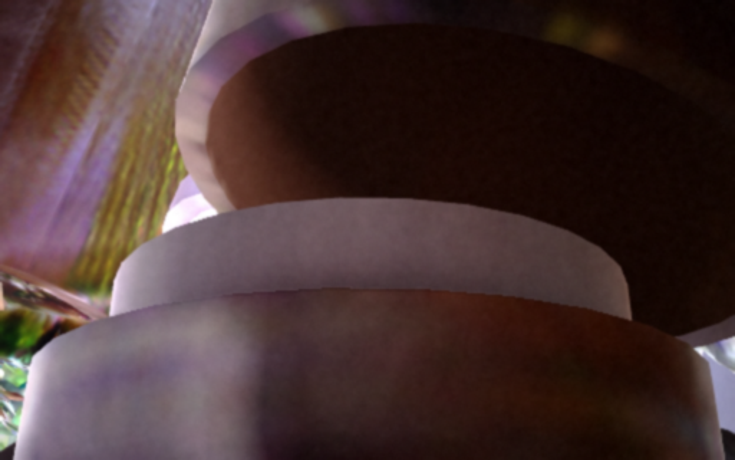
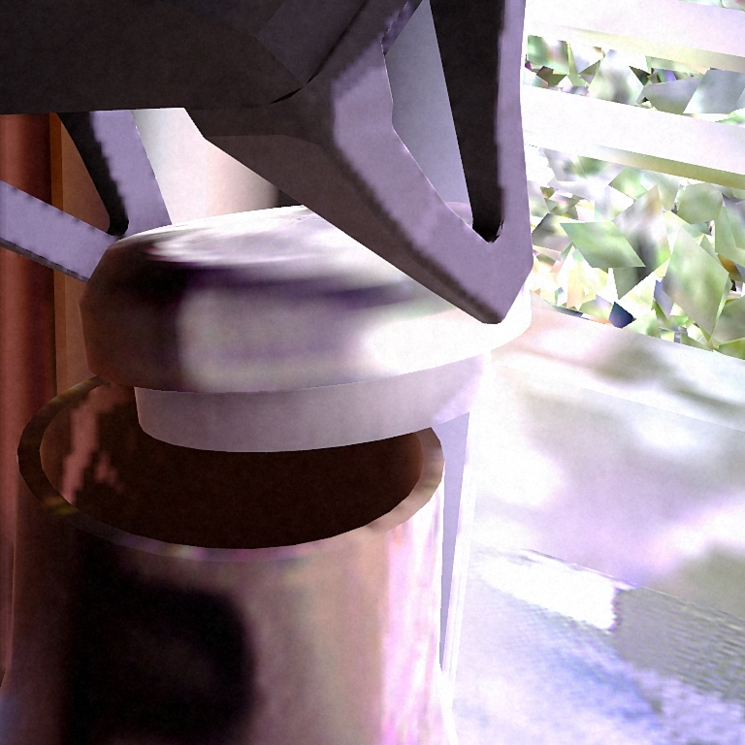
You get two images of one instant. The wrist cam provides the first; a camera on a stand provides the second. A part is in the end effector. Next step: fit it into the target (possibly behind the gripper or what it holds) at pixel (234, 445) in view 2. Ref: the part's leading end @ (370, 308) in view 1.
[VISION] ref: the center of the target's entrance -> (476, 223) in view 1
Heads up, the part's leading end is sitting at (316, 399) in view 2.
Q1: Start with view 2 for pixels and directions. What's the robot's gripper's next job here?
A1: Tilt the part's back end 9° right and 13° to the near side, pivoting on its leading end. Move the part 15.0 mm left. Then guide it straight in.
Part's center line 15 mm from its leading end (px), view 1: (369, 421)
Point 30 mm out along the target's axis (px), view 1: (421, 453)
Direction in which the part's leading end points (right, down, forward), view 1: [0.01, -0.91, 0.41]
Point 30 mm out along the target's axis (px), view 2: (238, 300)
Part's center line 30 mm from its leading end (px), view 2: (299, 240)
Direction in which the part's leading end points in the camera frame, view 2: [0.09, 0.97, 0.24]
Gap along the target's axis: 10.6 mm
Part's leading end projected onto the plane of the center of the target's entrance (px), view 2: (313, 448)
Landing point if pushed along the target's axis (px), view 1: (390, 240)
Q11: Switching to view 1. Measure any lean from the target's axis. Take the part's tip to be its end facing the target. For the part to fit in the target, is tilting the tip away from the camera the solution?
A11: Yes
